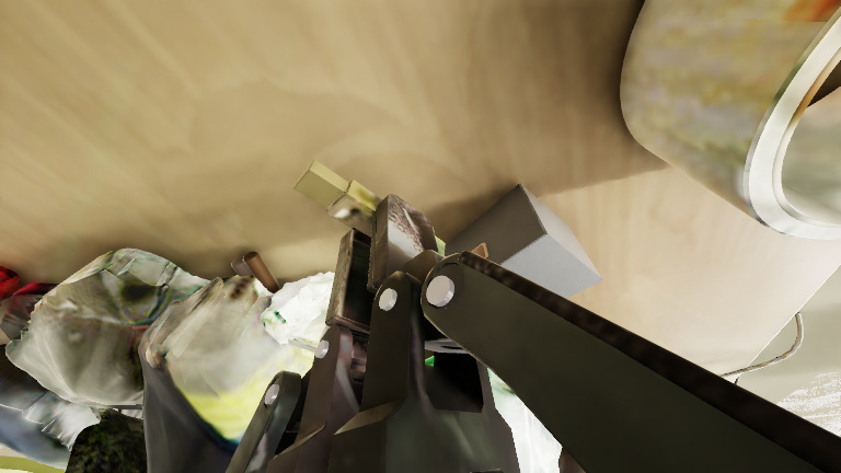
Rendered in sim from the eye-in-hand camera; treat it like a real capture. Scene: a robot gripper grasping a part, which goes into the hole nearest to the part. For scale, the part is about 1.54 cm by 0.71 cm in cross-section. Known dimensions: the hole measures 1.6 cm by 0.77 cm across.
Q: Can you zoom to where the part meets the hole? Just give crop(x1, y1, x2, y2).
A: crop(260, 140, 530, 410)
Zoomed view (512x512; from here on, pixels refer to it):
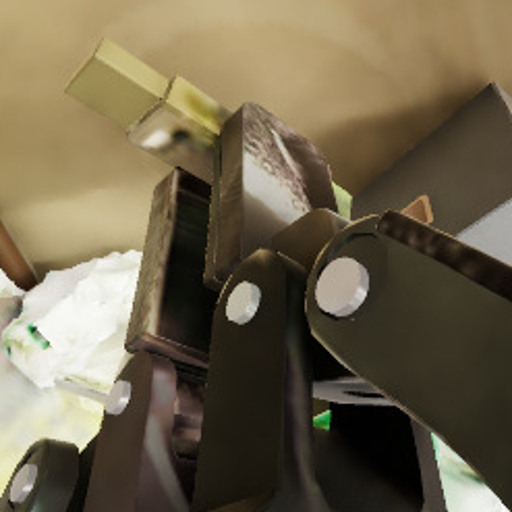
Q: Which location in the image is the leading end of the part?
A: (324, 218)
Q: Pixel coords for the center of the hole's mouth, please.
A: (399, 228)
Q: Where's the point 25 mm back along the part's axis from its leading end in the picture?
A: (234, 161)
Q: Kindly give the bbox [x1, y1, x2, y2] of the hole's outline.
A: [373, 197, 428, 258]
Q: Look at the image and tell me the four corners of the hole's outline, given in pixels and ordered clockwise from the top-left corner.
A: (373, 234), (422, 197), (428, 221), (376, 258)
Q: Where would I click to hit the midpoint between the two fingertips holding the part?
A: (240, 161)
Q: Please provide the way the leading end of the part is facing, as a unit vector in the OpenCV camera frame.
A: [0.71, 0.47, 0.52]
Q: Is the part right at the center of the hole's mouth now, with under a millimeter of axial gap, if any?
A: no
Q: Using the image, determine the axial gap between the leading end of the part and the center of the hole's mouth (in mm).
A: 18.2 mm
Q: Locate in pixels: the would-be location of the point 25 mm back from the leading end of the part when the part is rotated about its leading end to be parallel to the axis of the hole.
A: (228, 161)
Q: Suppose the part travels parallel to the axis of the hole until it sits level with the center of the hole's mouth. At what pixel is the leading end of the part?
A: (384, 253)
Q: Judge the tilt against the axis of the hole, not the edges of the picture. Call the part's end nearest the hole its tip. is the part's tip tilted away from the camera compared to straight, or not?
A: yes
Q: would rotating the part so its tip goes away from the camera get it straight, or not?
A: no
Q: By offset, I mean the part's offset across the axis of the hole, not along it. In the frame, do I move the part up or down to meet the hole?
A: up
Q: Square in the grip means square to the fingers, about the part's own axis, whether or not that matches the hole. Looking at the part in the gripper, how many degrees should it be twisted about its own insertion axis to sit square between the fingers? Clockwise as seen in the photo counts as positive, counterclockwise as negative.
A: -15°
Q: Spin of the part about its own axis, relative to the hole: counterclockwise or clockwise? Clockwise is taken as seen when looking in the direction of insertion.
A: clockwise
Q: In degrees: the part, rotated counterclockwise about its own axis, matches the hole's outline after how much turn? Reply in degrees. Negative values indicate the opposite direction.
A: 13
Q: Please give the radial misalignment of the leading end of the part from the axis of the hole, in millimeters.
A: 6.9 mm
